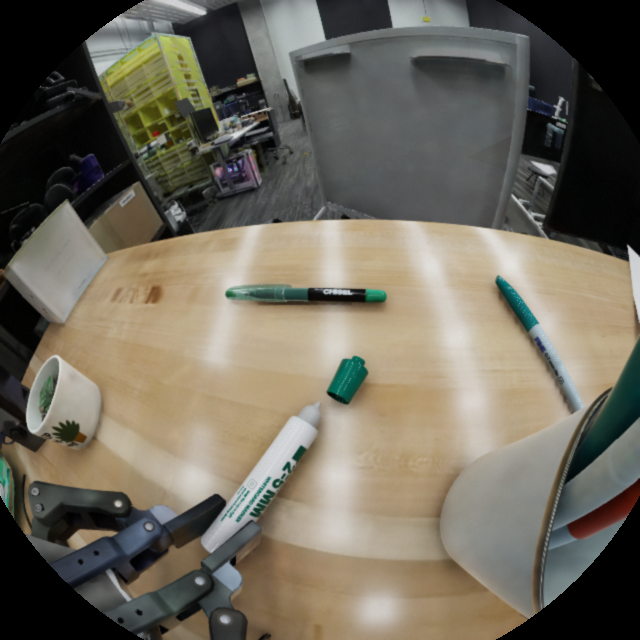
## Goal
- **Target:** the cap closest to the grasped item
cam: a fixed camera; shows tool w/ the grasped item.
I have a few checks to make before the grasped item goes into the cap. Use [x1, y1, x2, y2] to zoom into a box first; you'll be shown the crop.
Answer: [260, 360, 370, 470]
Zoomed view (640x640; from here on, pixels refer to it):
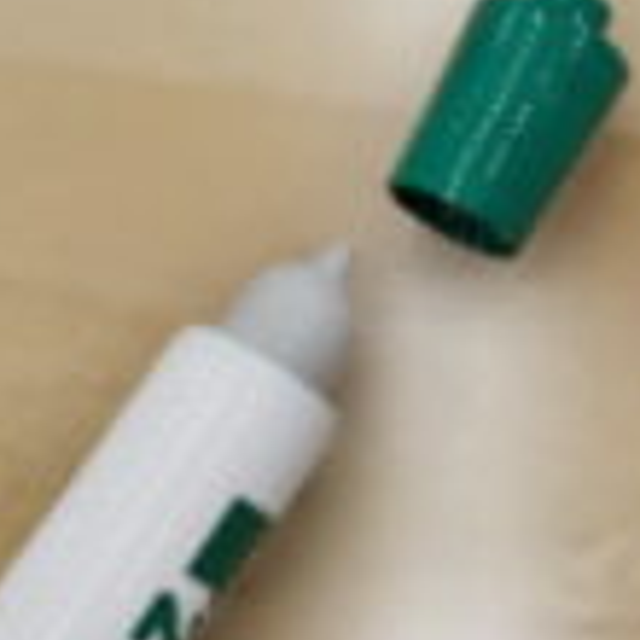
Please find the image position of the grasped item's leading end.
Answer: [348, 244]
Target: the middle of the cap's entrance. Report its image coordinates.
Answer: [451, 222]
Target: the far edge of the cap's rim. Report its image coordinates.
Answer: [442, 234]
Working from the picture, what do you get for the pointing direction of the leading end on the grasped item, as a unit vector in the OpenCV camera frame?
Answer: [0.53, -0.70, 0.49]
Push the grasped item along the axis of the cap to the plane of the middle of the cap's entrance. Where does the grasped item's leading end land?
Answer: [382, 187]
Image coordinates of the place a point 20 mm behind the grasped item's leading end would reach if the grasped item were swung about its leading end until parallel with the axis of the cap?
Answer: [242, 417]
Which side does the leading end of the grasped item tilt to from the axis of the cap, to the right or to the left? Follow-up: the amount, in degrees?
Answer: 2 degrees right
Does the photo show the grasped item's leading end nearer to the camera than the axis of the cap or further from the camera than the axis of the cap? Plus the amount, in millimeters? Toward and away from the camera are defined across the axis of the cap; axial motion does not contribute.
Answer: Unclear from this view: somewhere between 1 mm nearer and 10 mm further. I'd look again from closer, or from another side.
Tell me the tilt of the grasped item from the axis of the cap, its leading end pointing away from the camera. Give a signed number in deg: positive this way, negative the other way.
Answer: 4
